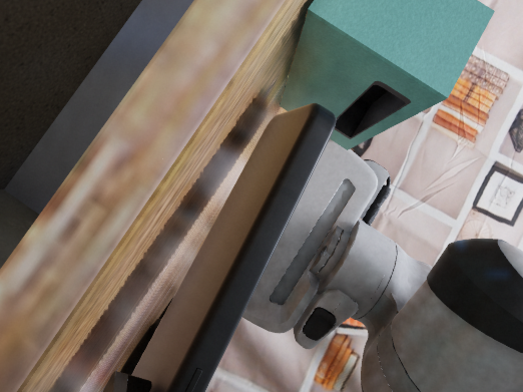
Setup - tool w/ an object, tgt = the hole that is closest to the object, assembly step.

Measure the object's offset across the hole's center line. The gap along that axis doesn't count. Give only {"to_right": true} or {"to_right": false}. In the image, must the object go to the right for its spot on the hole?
{"to_right": true}
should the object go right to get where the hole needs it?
yes
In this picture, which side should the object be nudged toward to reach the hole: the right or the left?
It should be nudged toward the right.
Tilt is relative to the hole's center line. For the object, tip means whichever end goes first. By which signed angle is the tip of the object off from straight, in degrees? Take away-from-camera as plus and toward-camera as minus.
-2°
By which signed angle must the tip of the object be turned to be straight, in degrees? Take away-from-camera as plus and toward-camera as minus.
+2°
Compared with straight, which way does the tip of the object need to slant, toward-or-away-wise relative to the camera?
Away from the camera
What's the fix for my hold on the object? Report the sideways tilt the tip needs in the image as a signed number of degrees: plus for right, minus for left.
5°
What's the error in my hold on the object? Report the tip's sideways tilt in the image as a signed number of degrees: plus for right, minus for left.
-5°
